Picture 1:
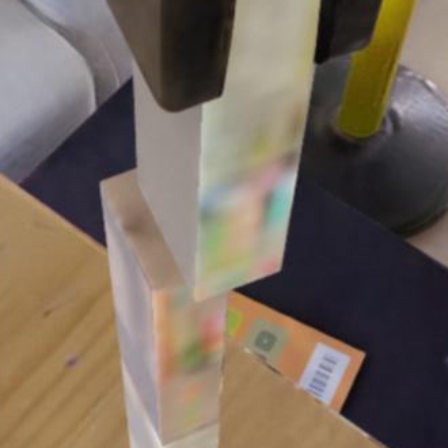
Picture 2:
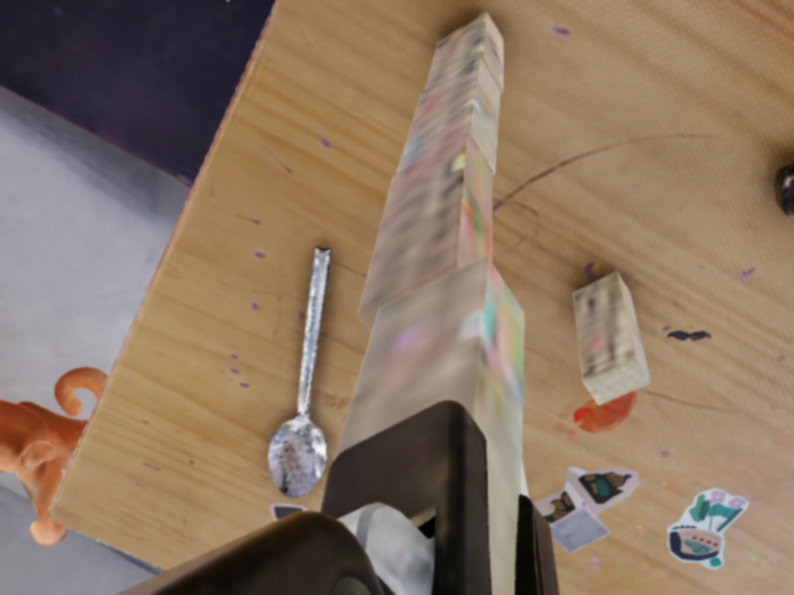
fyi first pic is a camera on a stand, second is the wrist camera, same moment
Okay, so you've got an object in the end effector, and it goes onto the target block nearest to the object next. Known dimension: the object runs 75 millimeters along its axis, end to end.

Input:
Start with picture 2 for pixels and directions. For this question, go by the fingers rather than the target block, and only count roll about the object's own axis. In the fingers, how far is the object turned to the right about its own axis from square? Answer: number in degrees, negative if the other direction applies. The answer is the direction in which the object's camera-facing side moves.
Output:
0
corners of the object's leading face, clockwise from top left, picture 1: (136, 183), (217, 155), (282, 271), (195, 304)
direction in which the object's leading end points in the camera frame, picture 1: [0.02, 0.60, 0.80]
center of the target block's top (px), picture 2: (423, 316)
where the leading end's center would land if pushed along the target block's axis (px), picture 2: (453, 284)
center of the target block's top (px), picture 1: (164, 219)
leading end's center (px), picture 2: (450, 310)
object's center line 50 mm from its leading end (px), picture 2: (425, 492)
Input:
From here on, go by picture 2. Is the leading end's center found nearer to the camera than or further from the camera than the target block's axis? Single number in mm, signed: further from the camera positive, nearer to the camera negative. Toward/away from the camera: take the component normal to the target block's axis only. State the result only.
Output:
-8.8
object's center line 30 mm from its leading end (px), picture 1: (213, 112)
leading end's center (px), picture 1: (207, 226)
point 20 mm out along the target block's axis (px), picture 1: (162, 154)
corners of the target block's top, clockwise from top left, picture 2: (354, 315), (455, 263), (493, 318), (394, 366)
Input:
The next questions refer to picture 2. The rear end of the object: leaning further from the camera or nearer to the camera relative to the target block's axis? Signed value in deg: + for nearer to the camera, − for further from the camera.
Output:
0
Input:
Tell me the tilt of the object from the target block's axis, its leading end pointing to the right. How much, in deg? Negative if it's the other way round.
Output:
1
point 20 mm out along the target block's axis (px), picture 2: (415, 373)
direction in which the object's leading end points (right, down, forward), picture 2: [0.13, -0.52, 0.85]
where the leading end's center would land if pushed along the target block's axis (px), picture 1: (205, 256)
